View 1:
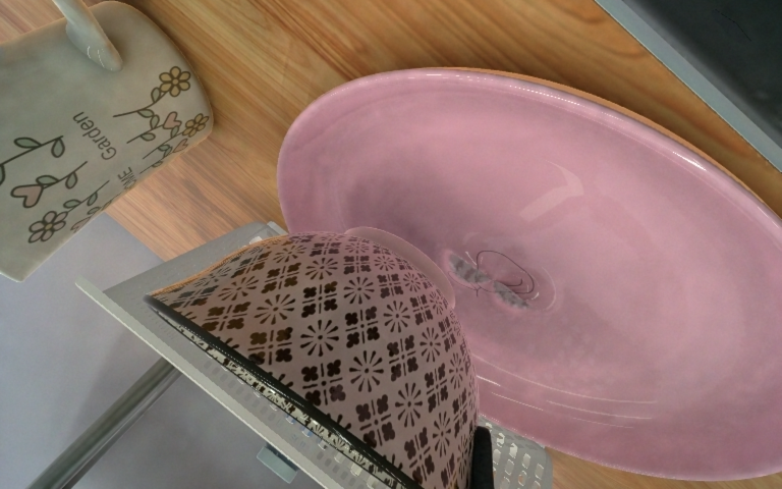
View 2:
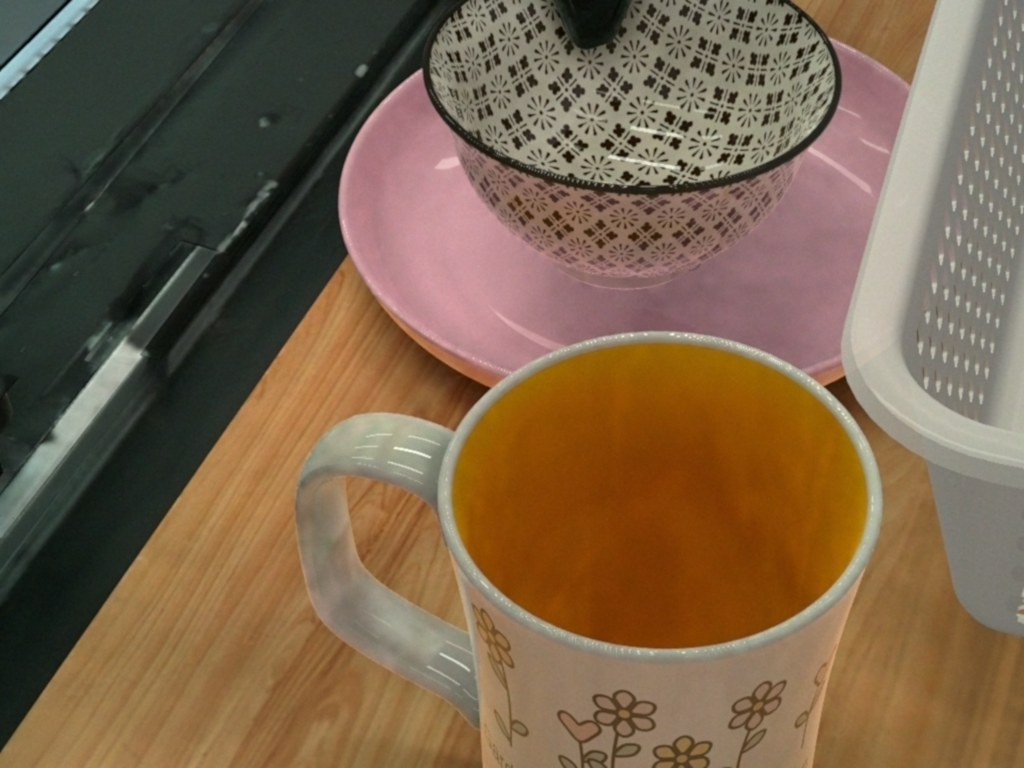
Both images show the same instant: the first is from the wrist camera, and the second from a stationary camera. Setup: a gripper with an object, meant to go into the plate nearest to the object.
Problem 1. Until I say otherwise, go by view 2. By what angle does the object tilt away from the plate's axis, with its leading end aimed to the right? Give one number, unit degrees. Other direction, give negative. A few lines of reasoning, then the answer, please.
Leading end at (620, 236)
50 mm back along its center line: (629, 97)
If it were straight, that would be at (621, 100)
The difference has a component of 8.2 px to the right
At about 3.54 px/mm, that's 8.2 / 3.54 = 2.3 mm
Its rear end leans asin(2.3 / 50) = 3° that way, so its leading end points to the left
Final answer: -3

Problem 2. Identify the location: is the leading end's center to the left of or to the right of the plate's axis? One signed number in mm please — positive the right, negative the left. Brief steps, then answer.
Leading end at (620, 236), plate at (651, 176)
Gap along the axis ≈ 3.7 mm
Pushed straight in, it lands at (620, 245)
Its miss has a component of 29.6 px to the left
Scale that way ≈ 3.23 px/mm
Offset = 29.6 / 3.23 = 9.2 mm
Final answer: -9.2

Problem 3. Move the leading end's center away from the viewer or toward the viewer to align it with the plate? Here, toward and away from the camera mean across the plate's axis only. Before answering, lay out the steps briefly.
View 2: leading end at (620, 236), plate at (651, 176)
View 1: leading end at (396, 272), plate at (469, 321)
Let g be the gap along the axis, d the offset away from view 2's camera, and s the offset to the right in view 2
s ≈ -9.2 mm
In view 2 it looks -18.0 mm out along the axis: 0.79 g + 0.62 d + 0.01 s = -18.0
In view 1 it looks -33.3 mm across the axis (right is positive): 1.0 d - 0.05 s = -33.3
Solving: g = 3.8 mm, d = -33.8 mm
Final answer: Away

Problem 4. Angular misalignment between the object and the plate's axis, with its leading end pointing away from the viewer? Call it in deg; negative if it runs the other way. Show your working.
If it were straight, the object would be seen about 50° from end-on
It's seen about 52° from end-on
Its rear end leans 52 - 50 = 2° away from the viewer, so its leading end points toward the viewer
Final answer: -2
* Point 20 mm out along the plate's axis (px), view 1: (446, 362)
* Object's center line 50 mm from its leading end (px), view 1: (320, 384)
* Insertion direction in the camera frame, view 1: [0.54, -0.67, 0.51]
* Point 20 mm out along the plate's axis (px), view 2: (652, 125)
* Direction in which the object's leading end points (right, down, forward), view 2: [-0.01, 0.73, 0.68]
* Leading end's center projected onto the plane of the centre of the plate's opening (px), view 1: (401, 266)

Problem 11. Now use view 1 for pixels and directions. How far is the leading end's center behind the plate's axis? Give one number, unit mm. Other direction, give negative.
-6.6

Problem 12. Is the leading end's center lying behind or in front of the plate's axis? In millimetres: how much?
In front, 6.6 mm
